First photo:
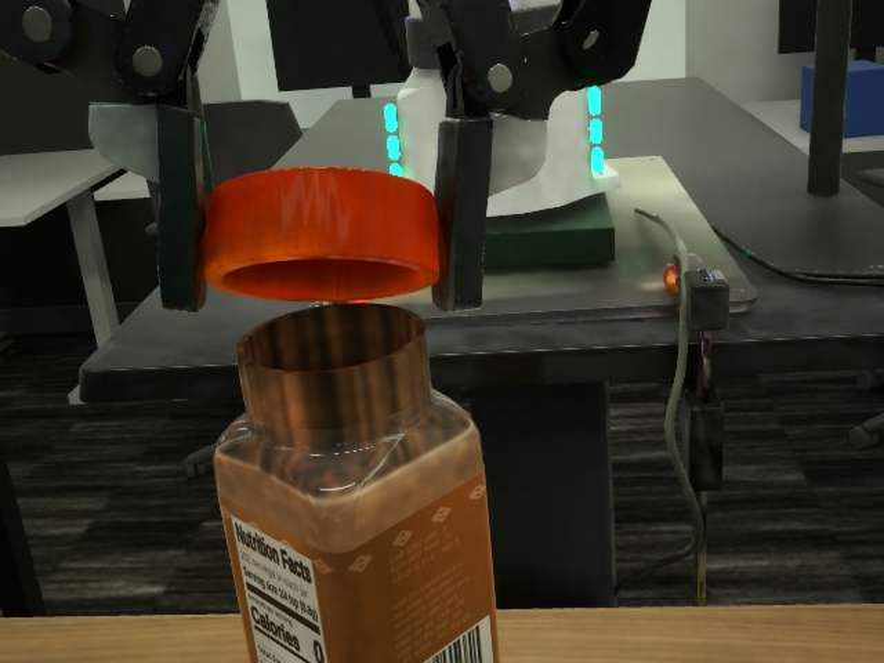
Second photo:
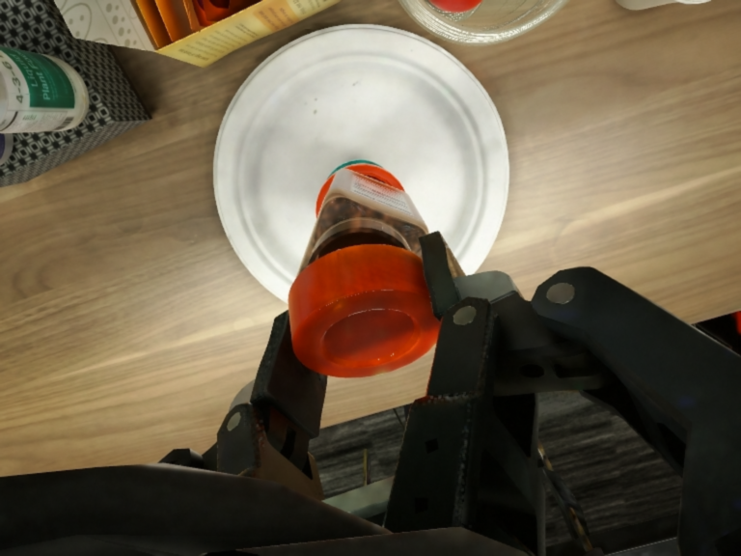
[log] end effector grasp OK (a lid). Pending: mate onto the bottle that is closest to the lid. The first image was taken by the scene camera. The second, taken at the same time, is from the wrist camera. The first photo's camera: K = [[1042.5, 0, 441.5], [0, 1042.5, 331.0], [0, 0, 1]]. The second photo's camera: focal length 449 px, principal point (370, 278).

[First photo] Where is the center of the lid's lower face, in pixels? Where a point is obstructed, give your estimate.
(324, 281)

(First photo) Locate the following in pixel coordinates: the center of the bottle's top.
(331, 335)

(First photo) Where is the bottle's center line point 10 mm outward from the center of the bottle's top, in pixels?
(324, 287)

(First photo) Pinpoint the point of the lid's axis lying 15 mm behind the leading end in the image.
(322, 205)

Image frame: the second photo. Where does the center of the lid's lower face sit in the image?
(361, 295)

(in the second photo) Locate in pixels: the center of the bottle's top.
(361, 282)

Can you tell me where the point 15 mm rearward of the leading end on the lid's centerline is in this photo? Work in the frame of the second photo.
(370, 336)

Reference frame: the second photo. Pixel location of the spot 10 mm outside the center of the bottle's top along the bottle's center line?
(361, 294)

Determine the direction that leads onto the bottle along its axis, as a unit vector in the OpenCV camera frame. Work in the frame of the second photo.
[-0.02, -0.35, 0.94]

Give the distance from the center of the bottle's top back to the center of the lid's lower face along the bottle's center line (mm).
11 mm

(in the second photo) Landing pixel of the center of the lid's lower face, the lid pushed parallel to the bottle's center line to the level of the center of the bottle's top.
(361, 282)

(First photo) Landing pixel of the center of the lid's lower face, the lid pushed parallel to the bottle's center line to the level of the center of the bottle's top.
(331, 335)

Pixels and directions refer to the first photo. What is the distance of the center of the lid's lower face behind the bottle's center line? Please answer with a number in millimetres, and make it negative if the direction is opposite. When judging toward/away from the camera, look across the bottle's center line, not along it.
0

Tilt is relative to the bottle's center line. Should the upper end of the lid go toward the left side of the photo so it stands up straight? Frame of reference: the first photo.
Yes

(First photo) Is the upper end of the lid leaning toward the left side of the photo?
No

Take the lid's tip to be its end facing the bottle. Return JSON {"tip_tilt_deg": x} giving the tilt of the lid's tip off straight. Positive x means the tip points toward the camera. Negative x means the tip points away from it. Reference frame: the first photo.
{"tip_tilt_deg": 29}
